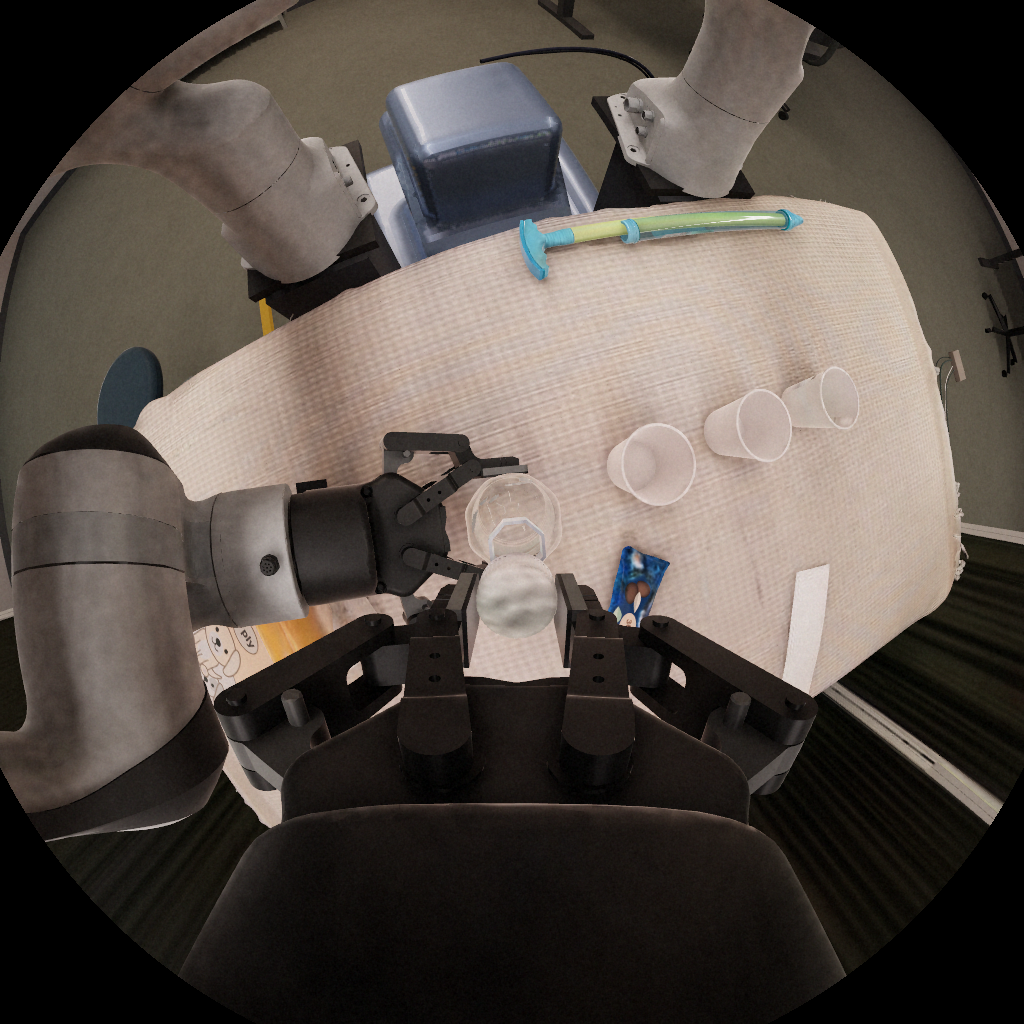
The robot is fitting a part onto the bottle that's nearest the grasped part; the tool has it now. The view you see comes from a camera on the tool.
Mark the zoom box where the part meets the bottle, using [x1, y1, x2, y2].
[400, 500, 580, 680]
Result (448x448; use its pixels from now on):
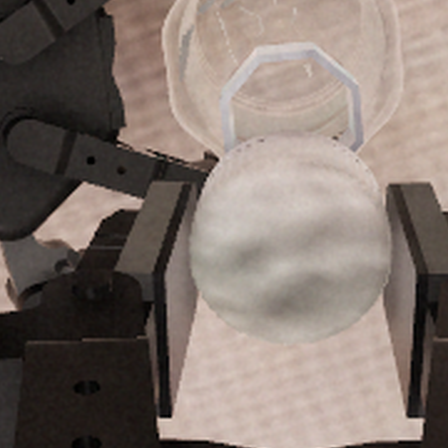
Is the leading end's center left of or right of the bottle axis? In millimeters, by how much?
Left, 0.3 mm
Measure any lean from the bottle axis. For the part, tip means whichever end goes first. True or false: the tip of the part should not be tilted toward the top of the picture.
True
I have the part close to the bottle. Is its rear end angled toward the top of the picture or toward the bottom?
Bottom
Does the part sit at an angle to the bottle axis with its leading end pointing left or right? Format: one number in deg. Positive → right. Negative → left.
1
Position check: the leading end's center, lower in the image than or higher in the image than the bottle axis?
Lower
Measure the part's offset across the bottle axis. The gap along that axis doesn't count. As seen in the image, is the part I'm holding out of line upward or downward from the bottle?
downward
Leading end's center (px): (291, 218)
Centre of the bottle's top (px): (291, 121)
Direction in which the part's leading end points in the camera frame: [0.02, -0.18, 0.98]
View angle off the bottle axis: 11 deg
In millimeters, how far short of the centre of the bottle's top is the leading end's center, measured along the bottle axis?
Unclear when looking along the axis: probably 0 to 15 mm. A side view would help.
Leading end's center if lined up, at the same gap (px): (292, 131)
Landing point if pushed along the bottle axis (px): (290, 204)
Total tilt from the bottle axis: 5 deg
